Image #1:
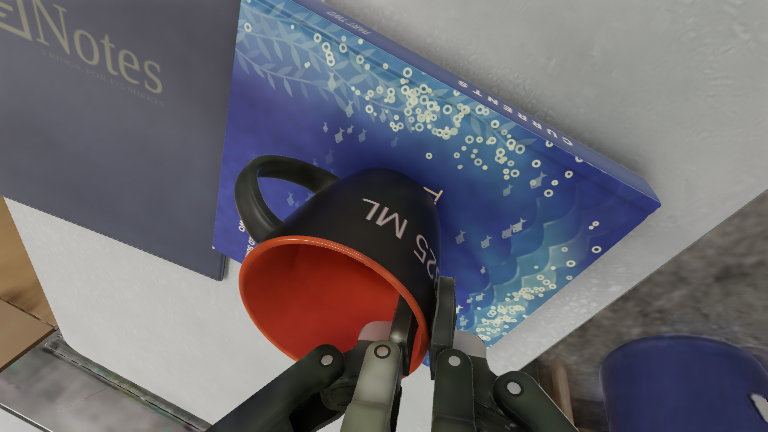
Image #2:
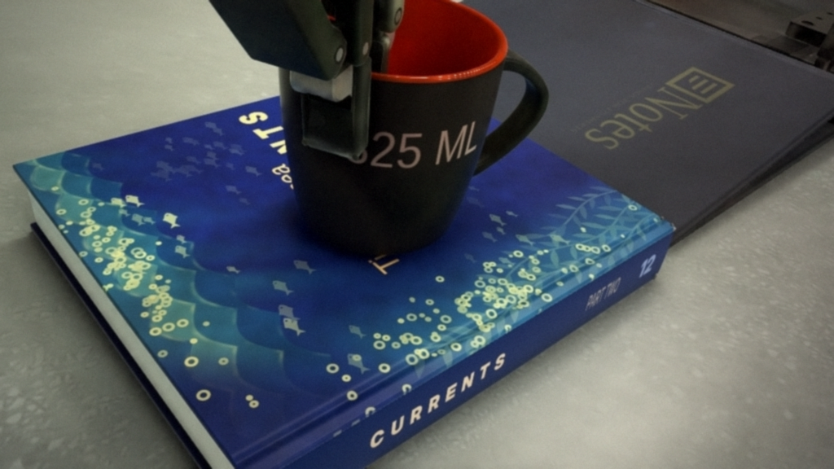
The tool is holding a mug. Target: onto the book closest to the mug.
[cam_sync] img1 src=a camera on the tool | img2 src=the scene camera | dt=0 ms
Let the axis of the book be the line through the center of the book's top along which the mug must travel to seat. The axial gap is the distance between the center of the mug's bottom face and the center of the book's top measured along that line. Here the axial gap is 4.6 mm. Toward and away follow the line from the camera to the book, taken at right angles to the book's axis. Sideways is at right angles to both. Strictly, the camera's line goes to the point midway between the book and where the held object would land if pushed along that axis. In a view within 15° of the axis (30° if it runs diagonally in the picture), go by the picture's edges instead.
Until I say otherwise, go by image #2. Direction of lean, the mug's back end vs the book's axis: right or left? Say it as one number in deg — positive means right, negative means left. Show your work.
Leading end at (376, 206)
50 mm back along its center line: (386, 109)
If it were straight, that would be at (384, 108)
The difference has a component of 1.5 px right
At about 2.41 px/mm, that's 1.5 / 2.41 = 0.6 mm
Its back end leans asin(0.6 / 50) = 1° that way, so its leading end points left
Answer: 1

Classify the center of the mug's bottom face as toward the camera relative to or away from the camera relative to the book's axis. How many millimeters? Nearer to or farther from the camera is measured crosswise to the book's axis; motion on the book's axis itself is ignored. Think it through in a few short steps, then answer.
Image #2: leading end at (376, 206), book at (352, 195)
Image #1: leading end at (384, 218), book at (375, 233)
Let g be the gap along the axis, d the offset away from image #2's camera, and s the offset to the right in image #2
s ≈ 11.8 mm
In image #2 it looks -4.6 mm out along the axis: 0.82 g + 0.57 d - 0.01 s = -4.6
In image #1 it looks 0.4 mm across the axis (right is positive): -0.64 d - 0.77 s = 0.4
Solving: g = 4.8 mm, d = -14.8 mm
Answer: Toward, 14.8 mm
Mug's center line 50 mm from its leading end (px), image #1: (356, 268)
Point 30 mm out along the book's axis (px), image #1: (359, 261)
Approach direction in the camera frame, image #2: [-0.10, 0.79, 0.60]
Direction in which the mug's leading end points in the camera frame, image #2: [-0.11, 0.79, 0.61]
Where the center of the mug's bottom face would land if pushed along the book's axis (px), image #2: (376, 214)
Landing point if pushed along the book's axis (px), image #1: (386, 214)
